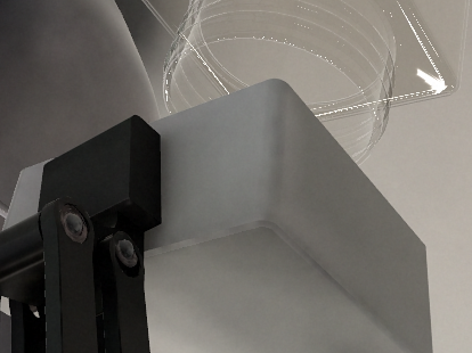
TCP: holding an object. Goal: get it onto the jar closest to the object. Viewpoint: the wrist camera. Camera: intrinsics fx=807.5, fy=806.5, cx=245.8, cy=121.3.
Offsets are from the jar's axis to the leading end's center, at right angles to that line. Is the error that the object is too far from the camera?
Yes
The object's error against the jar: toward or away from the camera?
Away
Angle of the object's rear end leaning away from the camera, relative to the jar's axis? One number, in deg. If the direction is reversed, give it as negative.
-2
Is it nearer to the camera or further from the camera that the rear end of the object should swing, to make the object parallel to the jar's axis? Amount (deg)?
further, 2°
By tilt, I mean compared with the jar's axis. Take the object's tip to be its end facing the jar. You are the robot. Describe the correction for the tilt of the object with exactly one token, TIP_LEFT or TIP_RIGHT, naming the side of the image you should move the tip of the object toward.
TIP_RIGHT
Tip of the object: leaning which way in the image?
Left
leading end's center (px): (228, 211)
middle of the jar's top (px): (268, 115)
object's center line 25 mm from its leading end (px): (214, 334)
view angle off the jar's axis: 51°
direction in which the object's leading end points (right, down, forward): [0.08, -0.77, 0.63]
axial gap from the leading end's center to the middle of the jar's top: 22 mm
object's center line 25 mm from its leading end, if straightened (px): (190, 330)
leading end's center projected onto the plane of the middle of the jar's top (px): (256, 124)
